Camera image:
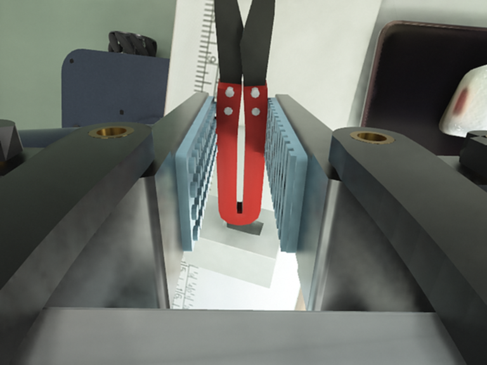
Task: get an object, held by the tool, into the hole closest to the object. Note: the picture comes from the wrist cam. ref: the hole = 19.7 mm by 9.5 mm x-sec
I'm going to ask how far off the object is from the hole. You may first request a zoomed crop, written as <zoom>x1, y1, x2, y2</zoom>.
<zoom>120, 90, 350, 320</zoom>
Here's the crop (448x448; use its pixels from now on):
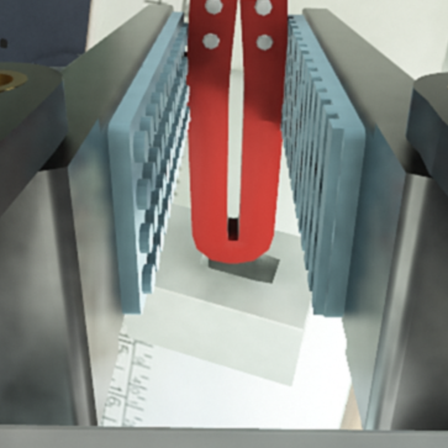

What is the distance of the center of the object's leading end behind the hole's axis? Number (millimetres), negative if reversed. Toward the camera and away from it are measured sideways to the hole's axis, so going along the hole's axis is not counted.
-3.7

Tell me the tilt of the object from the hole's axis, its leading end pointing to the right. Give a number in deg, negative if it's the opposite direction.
2

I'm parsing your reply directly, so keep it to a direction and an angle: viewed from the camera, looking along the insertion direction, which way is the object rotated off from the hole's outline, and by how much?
counterclockwise 17°

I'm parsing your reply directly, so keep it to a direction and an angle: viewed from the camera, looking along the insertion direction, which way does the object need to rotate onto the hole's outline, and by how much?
clockwise 17°

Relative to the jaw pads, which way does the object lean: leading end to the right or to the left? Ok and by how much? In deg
0°

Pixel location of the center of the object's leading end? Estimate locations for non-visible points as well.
(232, 251)

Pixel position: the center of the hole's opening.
(239, 261)

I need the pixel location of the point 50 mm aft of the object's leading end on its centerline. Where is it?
(237, 74)

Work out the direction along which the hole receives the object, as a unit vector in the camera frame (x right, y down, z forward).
[-0.06, 0.75, 0.66]

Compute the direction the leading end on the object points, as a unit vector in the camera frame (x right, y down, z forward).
[-0.03, 0.76, 0.65]

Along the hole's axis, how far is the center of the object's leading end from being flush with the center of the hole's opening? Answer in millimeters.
7.7 mm

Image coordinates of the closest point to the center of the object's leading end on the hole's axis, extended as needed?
(241, 241)

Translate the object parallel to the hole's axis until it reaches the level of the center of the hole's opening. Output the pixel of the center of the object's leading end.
(230, 271)

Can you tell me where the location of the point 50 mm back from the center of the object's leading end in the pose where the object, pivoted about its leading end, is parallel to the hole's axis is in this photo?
(245, 74)
